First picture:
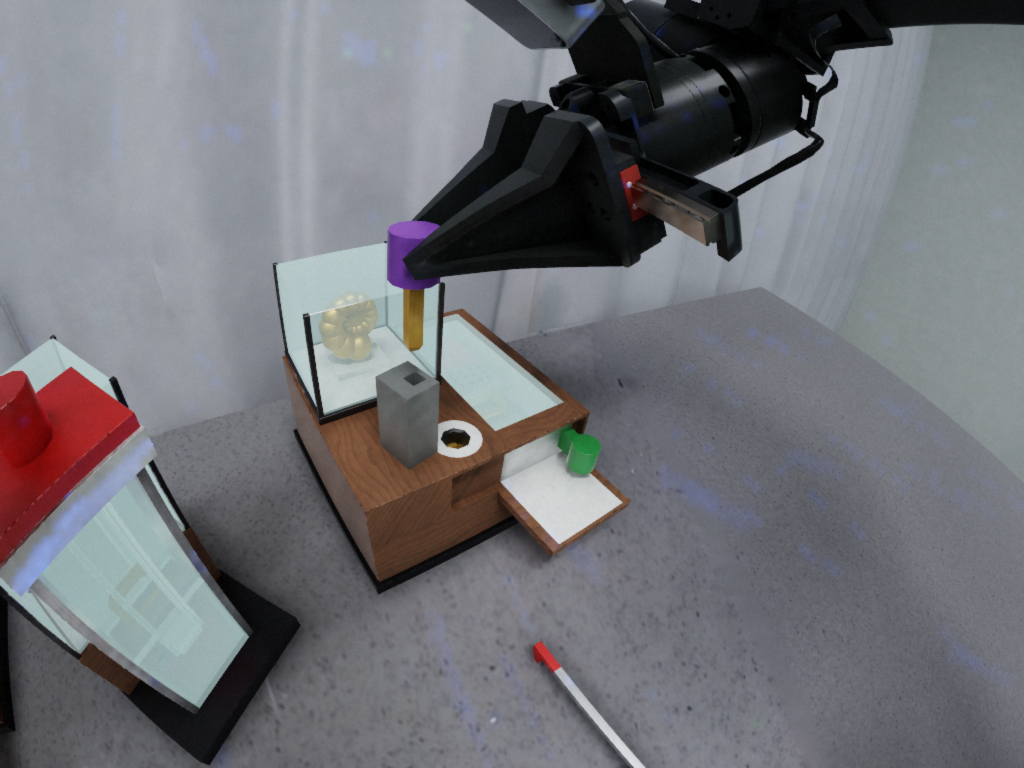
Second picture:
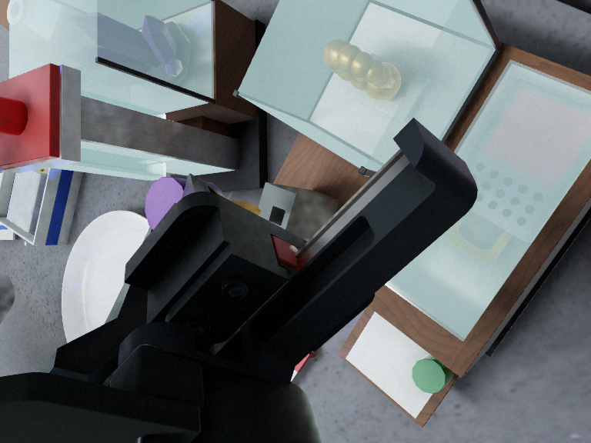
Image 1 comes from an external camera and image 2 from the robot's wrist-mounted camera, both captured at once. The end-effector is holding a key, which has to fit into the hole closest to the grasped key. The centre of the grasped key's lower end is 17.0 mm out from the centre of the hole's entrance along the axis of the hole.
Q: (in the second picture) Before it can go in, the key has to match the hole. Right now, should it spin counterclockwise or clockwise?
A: counterclockwise
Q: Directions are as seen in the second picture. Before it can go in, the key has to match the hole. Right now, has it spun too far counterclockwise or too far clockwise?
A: clockwise
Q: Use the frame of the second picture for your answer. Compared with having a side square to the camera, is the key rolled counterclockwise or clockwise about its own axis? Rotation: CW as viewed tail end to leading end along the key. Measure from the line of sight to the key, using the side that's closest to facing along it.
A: Clockwise
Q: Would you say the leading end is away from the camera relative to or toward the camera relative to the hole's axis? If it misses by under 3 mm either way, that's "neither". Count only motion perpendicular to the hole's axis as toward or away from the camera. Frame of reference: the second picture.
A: neither
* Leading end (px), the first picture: (413,348)
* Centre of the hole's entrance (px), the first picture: (414,378)
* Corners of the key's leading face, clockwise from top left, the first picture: (404,346), (416,344), (421,350), (409,353)
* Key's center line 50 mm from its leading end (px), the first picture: (415,245)
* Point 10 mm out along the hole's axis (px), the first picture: (414,361)
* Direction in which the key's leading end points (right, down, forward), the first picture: [-0.12, 0.79, 0.59]
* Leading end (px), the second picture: (256,212)
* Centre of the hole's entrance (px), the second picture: (276,215)
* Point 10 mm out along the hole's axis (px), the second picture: (265,214)
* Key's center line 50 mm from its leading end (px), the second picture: (178,207)
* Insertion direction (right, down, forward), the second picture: [0.53, 0.03, 0.85]
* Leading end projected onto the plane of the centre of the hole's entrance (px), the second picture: (276,214)
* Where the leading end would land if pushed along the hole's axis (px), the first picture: (413,378)
